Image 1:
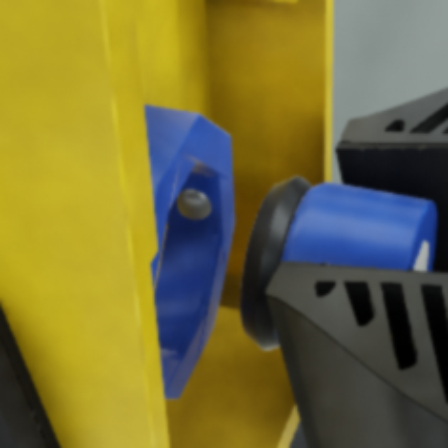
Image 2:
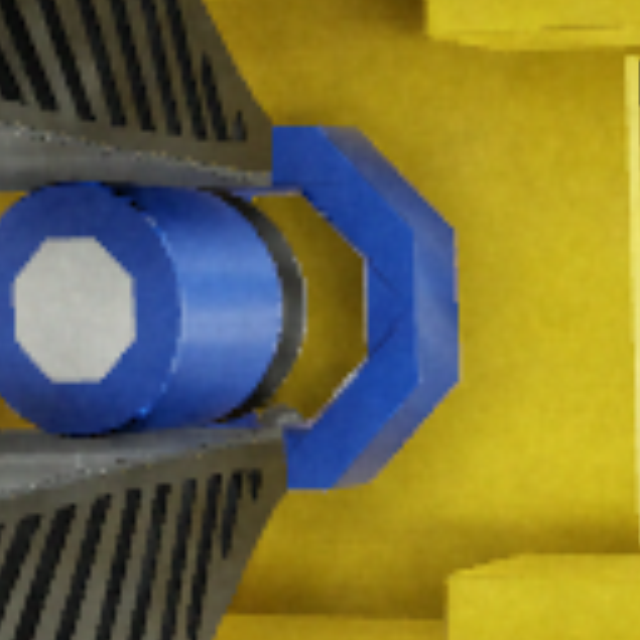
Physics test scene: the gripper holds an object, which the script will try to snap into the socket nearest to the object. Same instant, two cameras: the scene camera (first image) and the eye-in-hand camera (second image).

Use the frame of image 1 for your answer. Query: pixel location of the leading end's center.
(263, 260)

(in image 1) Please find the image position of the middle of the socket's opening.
(189, 263)

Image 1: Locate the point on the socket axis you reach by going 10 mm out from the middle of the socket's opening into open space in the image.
(263, 277)

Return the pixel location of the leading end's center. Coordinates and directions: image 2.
(218, 305)

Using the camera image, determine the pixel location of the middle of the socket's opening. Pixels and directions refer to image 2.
(254, 308)

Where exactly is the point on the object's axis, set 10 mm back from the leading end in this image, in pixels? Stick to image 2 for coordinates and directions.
(147, 307)

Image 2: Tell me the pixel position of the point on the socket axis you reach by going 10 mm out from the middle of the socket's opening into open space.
(190, 311)

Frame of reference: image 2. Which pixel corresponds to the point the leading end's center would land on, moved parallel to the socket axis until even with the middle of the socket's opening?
(283, 302)

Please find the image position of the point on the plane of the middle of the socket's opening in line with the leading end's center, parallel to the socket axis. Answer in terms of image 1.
(186, 246)

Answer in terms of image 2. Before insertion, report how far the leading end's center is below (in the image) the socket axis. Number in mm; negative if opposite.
-0.4

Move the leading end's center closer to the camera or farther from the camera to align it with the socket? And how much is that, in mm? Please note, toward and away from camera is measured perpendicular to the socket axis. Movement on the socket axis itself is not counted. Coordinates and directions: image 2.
3.4 mm farther

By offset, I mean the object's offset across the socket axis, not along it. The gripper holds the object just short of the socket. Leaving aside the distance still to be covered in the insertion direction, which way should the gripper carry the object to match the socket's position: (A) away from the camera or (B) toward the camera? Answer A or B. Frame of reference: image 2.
A
